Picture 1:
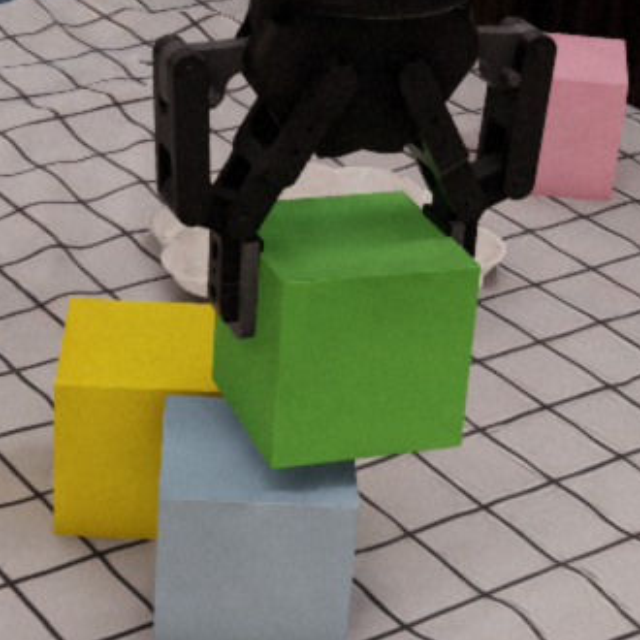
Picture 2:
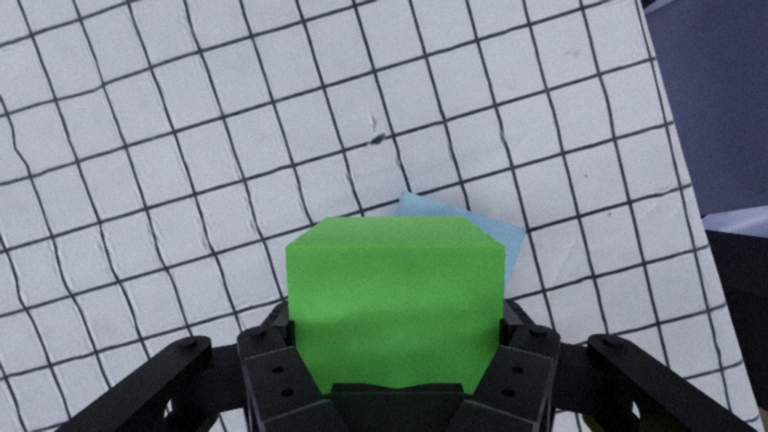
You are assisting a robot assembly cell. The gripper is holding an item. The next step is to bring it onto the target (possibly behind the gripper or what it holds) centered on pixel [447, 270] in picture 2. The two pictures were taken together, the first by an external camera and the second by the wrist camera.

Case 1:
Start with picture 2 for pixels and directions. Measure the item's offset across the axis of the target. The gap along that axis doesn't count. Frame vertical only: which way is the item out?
Toward the bottom
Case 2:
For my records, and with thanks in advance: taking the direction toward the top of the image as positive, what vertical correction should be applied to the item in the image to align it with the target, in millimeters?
+4 mm
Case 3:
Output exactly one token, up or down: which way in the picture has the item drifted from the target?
down
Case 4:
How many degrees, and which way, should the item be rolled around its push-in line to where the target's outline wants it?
18° clockwise.
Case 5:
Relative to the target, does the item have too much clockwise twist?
No.
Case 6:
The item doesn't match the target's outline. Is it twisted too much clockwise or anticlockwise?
anticlockwise
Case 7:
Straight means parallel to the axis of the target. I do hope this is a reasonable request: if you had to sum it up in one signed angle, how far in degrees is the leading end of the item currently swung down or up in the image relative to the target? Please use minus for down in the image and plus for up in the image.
+3°
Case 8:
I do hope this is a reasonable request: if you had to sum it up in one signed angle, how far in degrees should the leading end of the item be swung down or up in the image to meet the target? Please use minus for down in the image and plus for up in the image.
-3°
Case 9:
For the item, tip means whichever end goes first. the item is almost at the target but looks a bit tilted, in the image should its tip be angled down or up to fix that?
its tip should be angled down.
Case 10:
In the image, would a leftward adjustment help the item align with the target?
No
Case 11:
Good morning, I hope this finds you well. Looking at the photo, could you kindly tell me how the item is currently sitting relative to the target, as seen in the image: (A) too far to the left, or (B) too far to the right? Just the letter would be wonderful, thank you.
A
